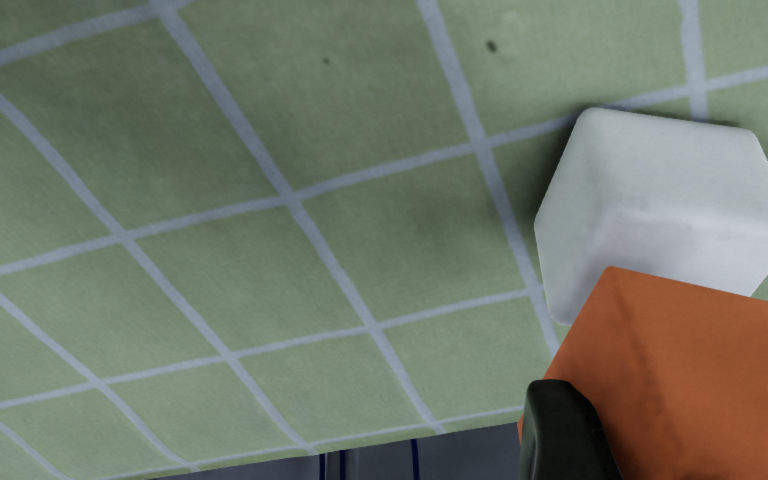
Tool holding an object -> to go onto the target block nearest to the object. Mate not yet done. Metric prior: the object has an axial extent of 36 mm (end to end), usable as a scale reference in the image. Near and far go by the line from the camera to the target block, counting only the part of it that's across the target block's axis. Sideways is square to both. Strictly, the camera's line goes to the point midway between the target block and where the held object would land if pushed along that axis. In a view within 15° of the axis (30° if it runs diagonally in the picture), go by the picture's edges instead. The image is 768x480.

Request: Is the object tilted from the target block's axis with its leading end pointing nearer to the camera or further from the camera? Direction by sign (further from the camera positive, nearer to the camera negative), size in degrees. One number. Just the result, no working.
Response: 9
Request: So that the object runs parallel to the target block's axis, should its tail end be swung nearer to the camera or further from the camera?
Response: Further
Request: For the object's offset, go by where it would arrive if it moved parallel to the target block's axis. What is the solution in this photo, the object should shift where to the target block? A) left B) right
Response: B
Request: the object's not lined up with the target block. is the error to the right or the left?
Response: to the left
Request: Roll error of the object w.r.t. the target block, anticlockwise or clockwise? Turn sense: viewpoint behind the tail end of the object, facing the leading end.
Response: Clockwise
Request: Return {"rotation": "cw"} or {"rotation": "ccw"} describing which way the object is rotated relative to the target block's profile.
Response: {"rotation": "cw"}
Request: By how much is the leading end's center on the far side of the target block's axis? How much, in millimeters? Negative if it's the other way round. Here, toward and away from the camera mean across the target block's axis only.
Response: -4
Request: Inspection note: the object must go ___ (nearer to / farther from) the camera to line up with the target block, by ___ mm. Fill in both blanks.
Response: Farther from, 4 mm
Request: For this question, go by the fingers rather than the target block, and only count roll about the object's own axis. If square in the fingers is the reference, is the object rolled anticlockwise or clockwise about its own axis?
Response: Clockwise
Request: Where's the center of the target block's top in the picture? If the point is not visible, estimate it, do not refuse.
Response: (668,285)
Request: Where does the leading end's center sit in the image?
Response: (660,369)
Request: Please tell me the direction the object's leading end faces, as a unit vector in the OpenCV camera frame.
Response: [-0.01, -0.61, 0.80]
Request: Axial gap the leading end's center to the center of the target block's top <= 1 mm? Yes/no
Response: No
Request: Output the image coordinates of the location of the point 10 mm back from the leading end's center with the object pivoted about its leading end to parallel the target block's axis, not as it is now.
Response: (675,427)
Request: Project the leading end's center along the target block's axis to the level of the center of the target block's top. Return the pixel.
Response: (636,276)
